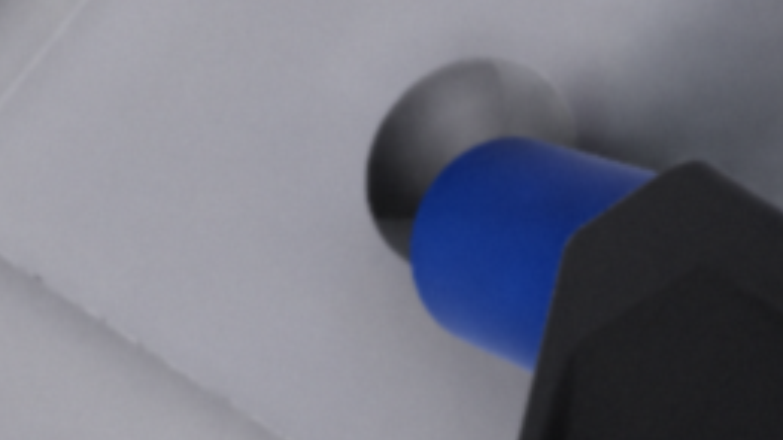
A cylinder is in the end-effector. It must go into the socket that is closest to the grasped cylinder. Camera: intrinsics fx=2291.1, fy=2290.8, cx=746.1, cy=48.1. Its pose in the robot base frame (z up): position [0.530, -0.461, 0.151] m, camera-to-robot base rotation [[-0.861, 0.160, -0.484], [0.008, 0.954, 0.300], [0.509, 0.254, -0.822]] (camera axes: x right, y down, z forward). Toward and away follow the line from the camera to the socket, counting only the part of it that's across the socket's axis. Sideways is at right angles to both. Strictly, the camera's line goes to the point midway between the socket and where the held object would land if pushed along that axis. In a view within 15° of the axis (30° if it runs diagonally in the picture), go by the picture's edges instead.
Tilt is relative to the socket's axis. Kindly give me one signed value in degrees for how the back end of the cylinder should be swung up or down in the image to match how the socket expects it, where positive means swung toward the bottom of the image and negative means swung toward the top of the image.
+8°

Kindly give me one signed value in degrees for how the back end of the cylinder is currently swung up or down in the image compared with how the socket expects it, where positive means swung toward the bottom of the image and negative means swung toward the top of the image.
-8°

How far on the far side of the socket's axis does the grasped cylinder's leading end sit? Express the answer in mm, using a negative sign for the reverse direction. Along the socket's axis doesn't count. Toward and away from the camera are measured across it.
+4

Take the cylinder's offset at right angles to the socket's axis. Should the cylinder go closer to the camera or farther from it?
Closer

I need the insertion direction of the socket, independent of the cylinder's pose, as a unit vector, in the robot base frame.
[0.00, 0.00, -1.00]

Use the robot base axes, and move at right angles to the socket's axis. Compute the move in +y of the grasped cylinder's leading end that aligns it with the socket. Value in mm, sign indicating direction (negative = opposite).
-5

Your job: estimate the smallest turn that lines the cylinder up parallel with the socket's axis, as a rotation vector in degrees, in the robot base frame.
[-9, 3, 0]

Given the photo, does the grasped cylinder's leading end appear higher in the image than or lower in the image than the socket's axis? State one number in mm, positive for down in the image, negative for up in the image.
+3

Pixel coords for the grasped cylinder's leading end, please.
(505, 241)

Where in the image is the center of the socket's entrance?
(474, 167)

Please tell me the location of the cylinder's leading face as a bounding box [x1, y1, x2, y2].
[407, 135, 598, 346]

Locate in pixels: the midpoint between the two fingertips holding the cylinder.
(740, 252)

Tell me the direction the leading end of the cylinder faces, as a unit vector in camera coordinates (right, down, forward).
[-0.54, -0.10, 0.84]

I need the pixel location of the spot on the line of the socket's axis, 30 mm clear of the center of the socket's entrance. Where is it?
(667, 306)

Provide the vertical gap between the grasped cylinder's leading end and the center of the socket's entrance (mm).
4 mm

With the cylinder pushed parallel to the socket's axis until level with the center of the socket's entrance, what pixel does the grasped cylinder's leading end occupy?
(484, 225)
